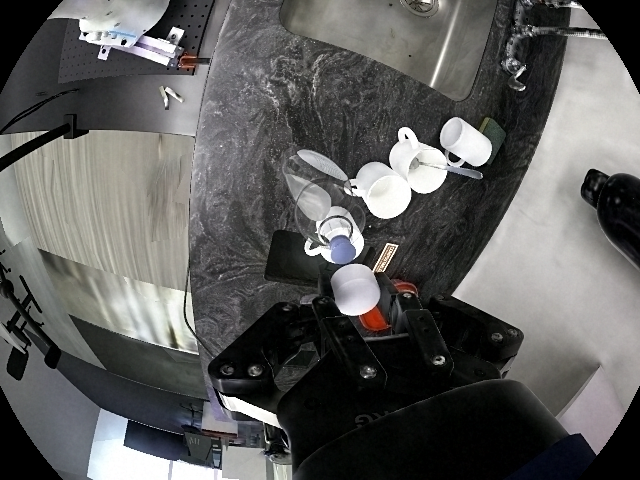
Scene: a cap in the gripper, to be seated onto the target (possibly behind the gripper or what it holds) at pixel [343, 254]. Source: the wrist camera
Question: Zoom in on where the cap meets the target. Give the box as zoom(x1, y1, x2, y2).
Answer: zoom(300, 230, 400, 330)
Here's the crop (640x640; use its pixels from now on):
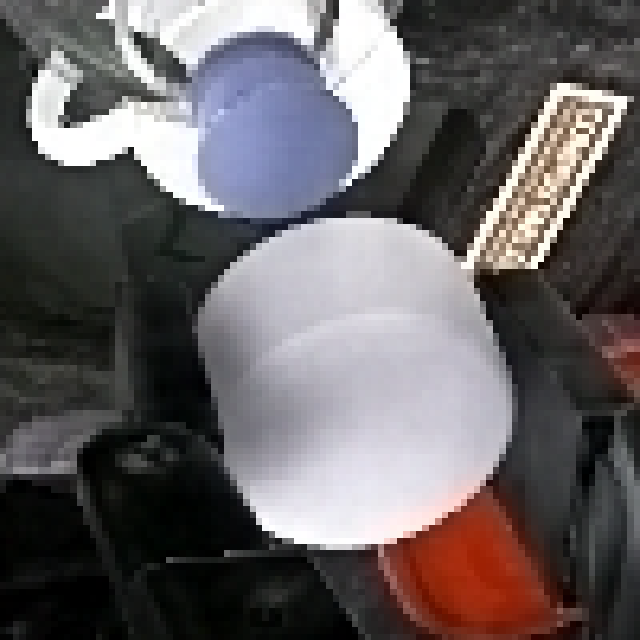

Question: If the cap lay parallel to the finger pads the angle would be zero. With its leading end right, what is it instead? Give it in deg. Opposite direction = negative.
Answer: -1

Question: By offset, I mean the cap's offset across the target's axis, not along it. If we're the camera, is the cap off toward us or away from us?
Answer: away from us

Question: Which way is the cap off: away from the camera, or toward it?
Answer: away

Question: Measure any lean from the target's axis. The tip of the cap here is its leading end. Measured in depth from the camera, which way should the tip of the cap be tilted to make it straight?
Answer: Toward the camera

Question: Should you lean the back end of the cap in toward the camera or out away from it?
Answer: away

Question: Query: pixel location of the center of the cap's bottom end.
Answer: [336, 337]

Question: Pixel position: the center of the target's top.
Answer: [279, 156]

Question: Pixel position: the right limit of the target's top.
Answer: [361, 129]

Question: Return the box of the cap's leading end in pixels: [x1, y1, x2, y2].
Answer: [191, 215, 477, 447]

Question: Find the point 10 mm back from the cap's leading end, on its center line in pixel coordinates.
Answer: [354, 395]

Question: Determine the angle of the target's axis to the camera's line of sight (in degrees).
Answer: 39

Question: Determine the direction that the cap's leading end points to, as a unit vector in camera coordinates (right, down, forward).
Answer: [-0.08, -0.46, 0.89]

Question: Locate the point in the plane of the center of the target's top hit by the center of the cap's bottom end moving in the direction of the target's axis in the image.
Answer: [286, 180]

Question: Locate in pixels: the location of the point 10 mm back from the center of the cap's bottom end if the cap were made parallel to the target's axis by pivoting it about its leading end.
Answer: [357, 403]

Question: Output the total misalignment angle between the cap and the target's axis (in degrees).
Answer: 7
